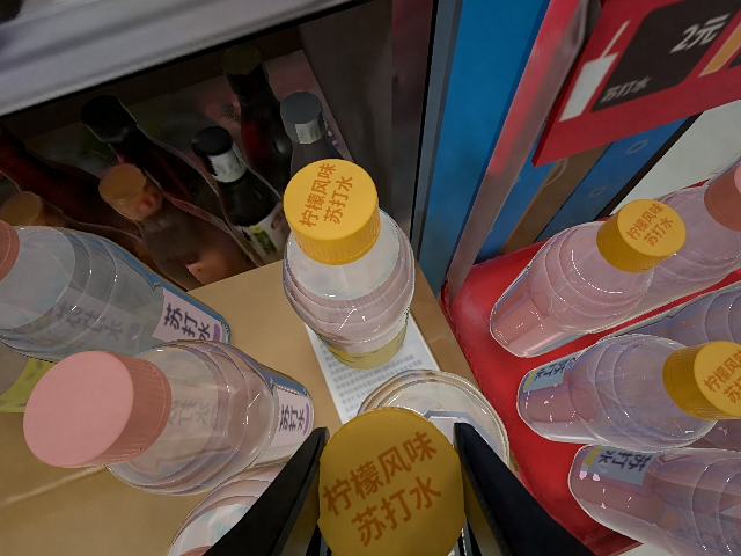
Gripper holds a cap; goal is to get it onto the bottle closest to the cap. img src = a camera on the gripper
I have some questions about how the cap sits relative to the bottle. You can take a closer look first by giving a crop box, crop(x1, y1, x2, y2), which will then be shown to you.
crop(180, 146, 590, 556)
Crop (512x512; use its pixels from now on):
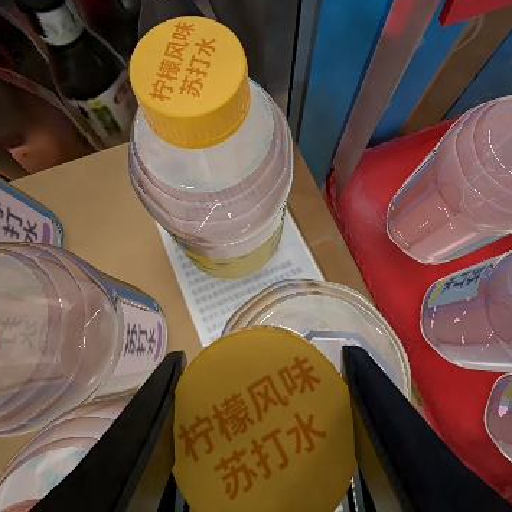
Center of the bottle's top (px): (336, 395)
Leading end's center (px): (262, 412)
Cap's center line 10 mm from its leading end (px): (262, 421)
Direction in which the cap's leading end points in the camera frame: [0.06, 0.33, 0.94]
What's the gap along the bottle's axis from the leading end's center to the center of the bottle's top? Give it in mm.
Can't tell exactly when looking along the axis: roughly 3 to 15 mm. A look from the side would help.
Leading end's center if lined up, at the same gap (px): (340, 397)
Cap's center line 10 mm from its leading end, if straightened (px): (262, 419)
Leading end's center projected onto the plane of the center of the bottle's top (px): (262, 409)
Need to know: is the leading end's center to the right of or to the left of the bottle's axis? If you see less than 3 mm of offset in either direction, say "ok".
Left
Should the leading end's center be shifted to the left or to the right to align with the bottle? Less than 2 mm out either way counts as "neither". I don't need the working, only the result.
Right
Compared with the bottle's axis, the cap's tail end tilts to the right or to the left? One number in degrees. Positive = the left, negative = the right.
1
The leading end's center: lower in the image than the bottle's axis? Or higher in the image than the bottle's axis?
Lower
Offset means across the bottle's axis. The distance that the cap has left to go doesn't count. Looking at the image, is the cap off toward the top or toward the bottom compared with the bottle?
It's off toward the bottom of the image.
